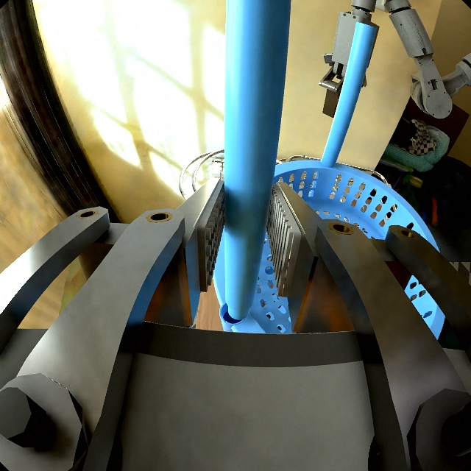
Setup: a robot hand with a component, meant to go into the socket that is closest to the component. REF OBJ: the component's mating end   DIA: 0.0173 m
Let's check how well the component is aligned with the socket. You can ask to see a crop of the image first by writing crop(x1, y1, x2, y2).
crop(180, 260, 280, 360)
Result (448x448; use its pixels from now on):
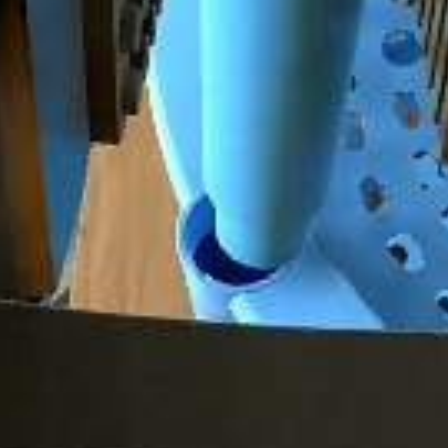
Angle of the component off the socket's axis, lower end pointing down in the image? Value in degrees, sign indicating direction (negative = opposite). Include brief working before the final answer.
Lower end at [264, 228]
50 mm back along its center line: [278, 58]
If it were straight, that would be at [272, 131]
The difference has a component of 76.8 px up in the image
At about 6.68 px/mm, that's 76.8 / 6.68 = 11.5 mm
Its rear end leans asin(11.5 / 50) = 13° that way, so its lower end points down in the image
Answer: 13
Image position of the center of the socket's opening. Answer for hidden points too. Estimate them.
[238, 234]
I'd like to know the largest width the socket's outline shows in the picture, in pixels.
107
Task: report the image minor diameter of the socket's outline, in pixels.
100
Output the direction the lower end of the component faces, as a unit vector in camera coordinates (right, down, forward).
[-0.03, 0.74, 0.67]
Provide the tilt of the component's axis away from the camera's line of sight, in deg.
29
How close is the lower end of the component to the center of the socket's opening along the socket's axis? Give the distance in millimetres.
Unclear when looking along the axis: probably 0 to 18 mm. A side view would settle it.
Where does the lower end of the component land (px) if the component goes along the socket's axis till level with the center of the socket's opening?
[263, 234]
